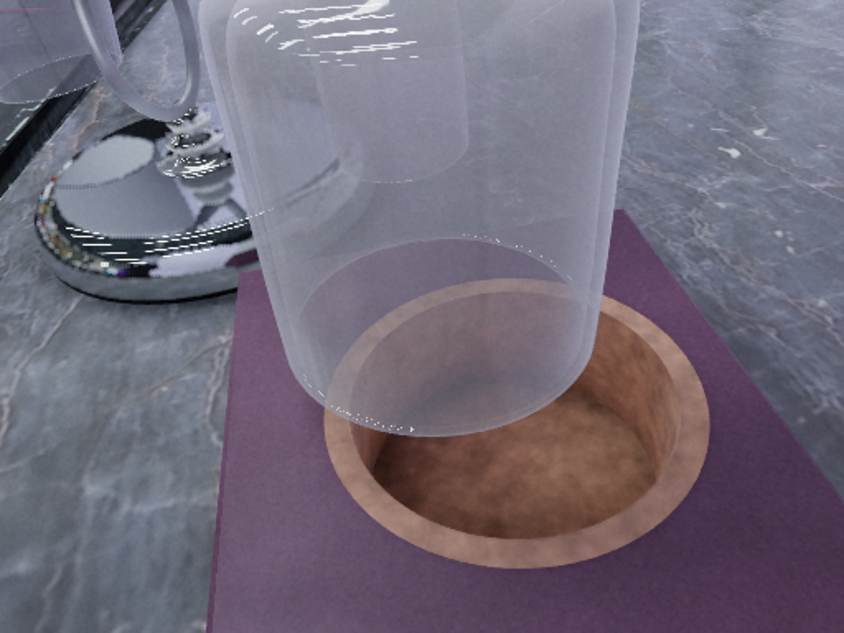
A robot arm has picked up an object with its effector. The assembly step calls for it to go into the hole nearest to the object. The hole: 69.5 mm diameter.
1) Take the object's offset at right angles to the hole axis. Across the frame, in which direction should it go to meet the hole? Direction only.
right
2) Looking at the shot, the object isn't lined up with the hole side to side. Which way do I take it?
Right
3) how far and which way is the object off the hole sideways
14 mm left
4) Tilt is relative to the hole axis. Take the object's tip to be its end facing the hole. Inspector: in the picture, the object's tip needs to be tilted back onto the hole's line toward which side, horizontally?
Right
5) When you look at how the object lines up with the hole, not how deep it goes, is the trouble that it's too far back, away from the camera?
Yes
